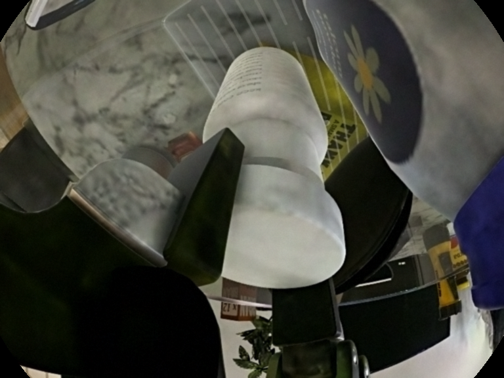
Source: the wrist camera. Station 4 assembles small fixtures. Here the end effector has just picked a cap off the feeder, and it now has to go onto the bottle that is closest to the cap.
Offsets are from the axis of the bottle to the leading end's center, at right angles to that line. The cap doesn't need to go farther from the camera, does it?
Yes, it does.
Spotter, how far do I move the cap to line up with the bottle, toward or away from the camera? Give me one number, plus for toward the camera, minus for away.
-2 mm
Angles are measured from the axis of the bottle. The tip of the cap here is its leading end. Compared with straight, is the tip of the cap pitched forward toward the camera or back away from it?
The tip is pitched back away from the camera.
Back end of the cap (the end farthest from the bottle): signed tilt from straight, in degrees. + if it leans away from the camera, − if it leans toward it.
-10°
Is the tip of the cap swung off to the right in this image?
Yes.
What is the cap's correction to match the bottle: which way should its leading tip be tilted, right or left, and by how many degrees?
Left, 8 degrees
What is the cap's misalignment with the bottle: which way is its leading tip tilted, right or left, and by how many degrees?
Right, 8 degrees
